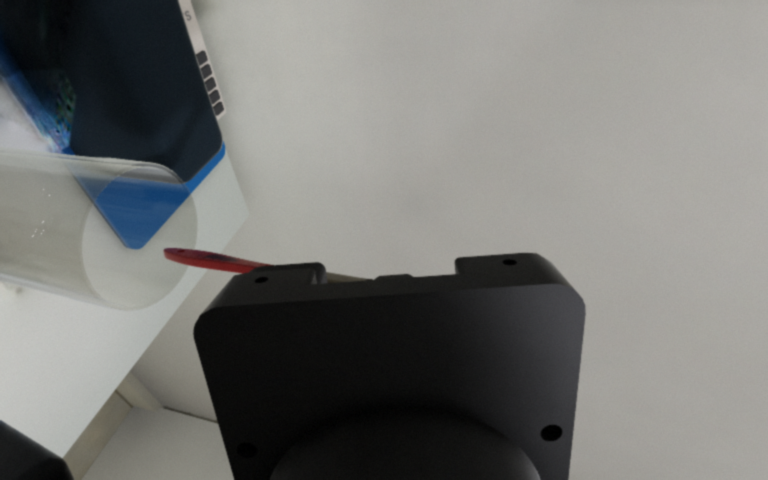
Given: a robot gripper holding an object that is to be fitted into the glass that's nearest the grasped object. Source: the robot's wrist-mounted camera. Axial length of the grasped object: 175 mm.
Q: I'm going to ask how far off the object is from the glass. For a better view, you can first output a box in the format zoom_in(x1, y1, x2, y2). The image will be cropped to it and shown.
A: zoom_in(60, 140, 340, 420)
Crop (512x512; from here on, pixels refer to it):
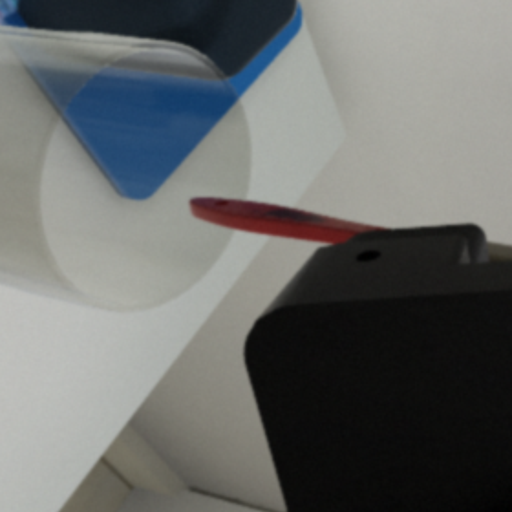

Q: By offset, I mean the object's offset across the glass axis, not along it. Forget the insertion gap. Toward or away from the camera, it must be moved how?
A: Toward the camera

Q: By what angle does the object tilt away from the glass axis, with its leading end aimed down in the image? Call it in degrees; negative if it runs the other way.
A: 0

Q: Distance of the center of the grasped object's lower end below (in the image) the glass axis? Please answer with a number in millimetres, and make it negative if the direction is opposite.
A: 6.6

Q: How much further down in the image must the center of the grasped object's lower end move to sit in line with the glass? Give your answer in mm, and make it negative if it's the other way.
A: -6.6

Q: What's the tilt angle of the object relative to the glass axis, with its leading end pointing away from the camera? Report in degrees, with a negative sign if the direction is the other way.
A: 14

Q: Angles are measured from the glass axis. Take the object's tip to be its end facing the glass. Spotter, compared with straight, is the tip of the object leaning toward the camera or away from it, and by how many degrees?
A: Away from the camera, 14°

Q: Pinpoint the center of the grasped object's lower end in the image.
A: (192, 205)

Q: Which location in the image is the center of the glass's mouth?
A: (161, 178)

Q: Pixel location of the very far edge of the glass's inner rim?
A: (244, 194)

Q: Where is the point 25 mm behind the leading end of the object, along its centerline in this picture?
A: (246, 215)

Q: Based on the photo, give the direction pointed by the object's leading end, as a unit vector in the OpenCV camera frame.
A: [-0.88, -0.10, 0.46]

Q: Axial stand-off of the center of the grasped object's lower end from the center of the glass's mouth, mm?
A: 4.7 mm

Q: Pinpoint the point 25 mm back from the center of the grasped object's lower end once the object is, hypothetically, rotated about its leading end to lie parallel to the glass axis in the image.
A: (261, 218)

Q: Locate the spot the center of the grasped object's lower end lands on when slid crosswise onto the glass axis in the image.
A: (174, 180)

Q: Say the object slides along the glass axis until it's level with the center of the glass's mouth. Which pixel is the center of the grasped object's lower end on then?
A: (180, 203)
